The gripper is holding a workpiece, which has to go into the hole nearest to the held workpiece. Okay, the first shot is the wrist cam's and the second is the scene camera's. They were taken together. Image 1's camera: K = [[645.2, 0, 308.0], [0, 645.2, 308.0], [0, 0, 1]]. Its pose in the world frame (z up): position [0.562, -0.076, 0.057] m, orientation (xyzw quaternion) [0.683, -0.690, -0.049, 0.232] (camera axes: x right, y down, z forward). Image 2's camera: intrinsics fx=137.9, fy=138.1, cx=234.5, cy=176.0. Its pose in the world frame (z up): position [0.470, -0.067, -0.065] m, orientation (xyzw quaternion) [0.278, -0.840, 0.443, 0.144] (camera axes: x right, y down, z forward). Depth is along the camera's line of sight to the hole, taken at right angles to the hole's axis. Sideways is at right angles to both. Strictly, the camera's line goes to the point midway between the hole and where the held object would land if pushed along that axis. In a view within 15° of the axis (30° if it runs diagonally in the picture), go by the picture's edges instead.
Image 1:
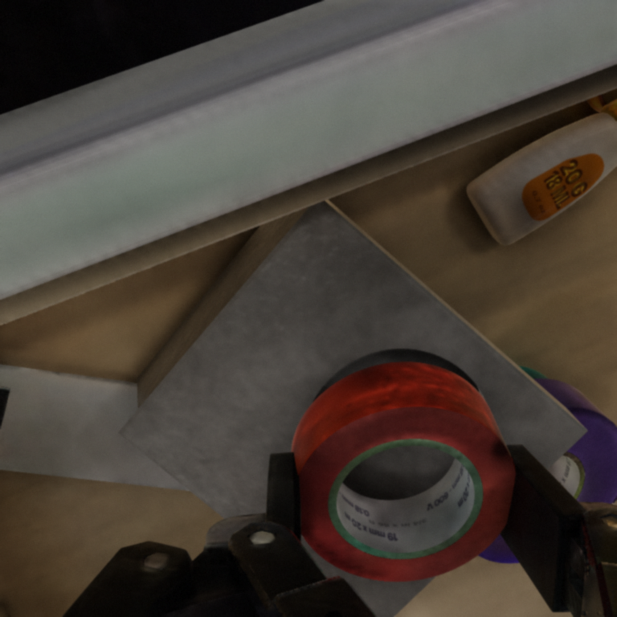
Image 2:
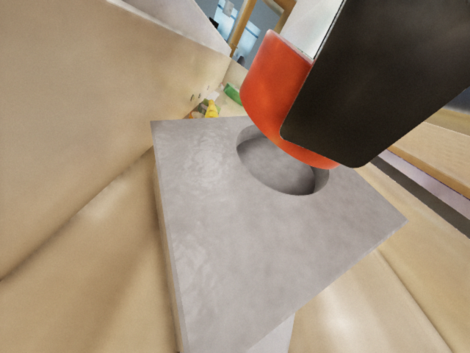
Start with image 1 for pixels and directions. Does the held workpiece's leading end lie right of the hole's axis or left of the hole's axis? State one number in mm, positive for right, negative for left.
-1.7
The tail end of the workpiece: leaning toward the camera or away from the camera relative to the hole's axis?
away
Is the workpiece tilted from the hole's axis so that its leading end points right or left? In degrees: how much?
4° left
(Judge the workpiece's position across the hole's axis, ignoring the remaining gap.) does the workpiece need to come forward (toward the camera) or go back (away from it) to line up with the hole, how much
back, 4.7 mm
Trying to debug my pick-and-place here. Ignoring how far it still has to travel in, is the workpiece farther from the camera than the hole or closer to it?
Closer
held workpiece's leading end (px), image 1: (393,450)
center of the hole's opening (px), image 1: (397,438)
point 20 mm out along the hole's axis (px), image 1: (403,469)
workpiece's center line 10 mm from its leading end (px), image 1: (400,474)
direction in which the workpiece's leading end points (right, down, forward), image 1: [-0.04, -0.40, 0.91]
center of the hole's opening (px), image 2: (282,152)
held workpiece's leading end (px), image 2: (291,121)
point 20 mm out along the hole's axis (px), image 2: (303,119)
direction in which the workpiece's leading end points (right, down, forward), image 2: [-0.42, 0.55, 0.73]
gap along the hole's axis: 18.0 mm
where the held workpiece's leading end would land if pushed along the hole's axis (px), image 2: (274,151)
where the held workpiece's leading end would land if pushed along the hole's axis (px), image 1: (389,423)
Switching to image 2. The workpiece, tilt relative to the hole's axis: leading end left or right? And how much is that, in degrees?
12° left
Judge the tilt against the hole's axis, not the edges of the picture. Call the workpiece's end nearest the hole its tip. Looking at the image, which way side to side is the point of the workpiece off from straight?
Left
